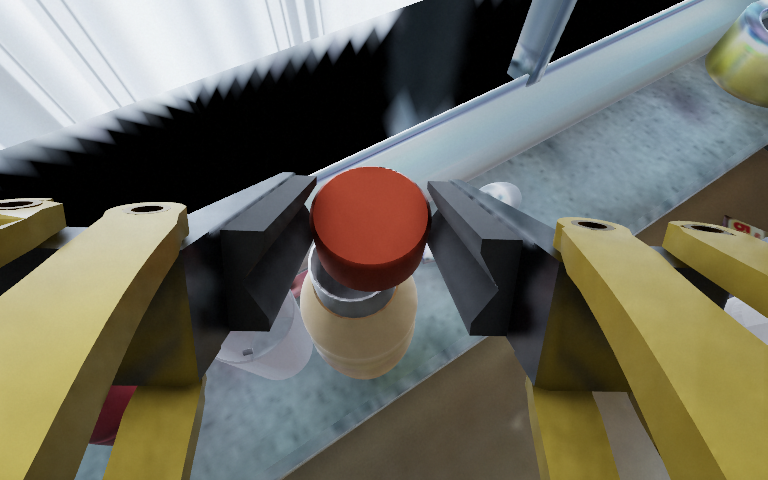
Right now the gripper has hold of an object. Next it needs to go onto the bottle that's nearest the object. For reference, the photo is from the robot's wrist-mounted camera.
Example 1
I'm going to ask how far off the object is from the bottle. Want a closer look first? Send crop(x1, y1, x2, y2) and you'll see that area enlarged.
crop(240, 130, 480, 370)
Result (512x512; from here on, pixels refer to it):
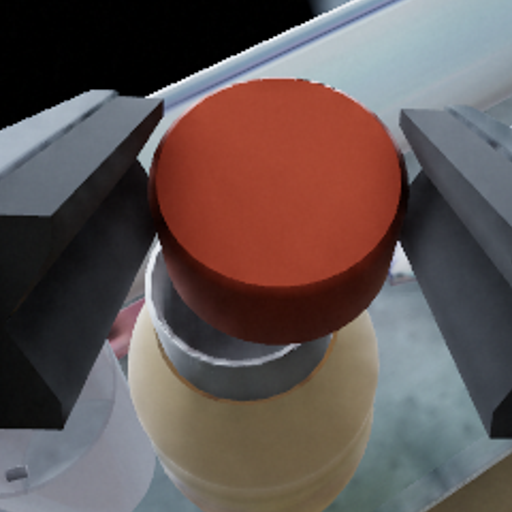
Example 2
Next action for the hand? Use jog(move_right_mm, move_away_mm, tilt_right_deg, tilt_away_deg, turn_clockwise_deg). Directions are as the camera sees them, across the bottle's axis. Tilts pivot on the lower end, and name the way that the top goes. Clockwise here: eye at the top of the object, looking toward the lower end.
jog(-7.4, -1.7, -1, 1, 0)
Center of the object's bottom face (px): (278, 236)
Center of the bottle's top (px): (241, 278)
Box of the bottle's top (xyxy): [143, 196, 337, 370]
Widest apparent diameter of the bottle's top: 194 px
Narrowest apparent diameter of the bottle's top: 173 px
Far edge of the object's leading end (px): (269, 141)
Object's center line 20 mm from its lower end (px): (279, 174)
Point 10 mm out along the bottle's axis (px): (238, 254)
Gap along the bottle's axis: 12.1 mm
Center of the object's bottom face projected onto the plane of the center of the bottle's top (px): (280, 266)
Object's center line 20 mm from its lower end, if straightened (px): (276, 173)
